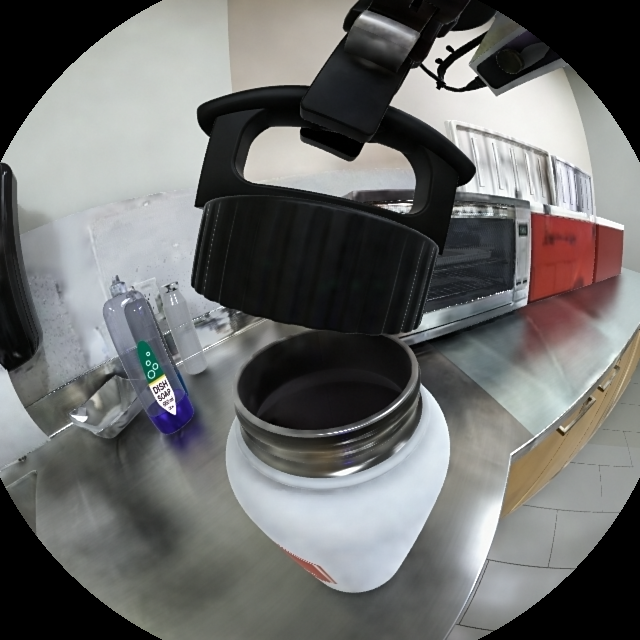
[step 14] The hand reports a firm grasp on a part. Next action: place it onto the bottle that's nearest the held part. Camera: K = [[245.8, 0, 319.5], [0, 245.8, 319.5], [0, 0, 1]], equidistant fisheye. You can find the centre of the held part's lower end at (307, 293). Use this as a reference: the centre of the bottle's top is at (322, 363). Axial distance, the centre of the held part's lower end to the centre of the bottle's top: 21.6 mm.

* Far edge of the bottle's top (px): (315, 327)
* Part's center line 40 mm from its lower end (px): (333, 166)
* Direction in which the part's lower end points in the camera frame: [-0.20, 0.94, 0.27]
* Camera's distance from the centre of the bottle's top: 7.8 cm
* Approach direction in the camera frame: [0.15, 0.92, 0.36]
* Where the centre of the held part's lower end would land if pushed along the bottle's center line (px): (317, 355)

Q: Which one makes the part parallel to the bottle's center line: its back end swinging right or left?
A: Left

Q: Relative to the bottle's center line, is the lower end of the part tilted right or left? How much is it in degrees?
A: Left, 20°

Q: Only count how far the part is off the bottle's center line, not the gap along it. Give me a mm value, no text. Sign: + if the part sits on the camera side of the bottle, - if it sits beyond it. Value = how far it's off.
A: -6.0

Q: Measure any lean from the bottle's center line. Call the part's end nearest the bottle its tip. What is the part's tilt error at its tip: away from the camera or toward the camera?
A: The tip is off by 4° toward the camera.
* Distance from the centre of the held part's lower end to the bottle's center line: 6.1 mm
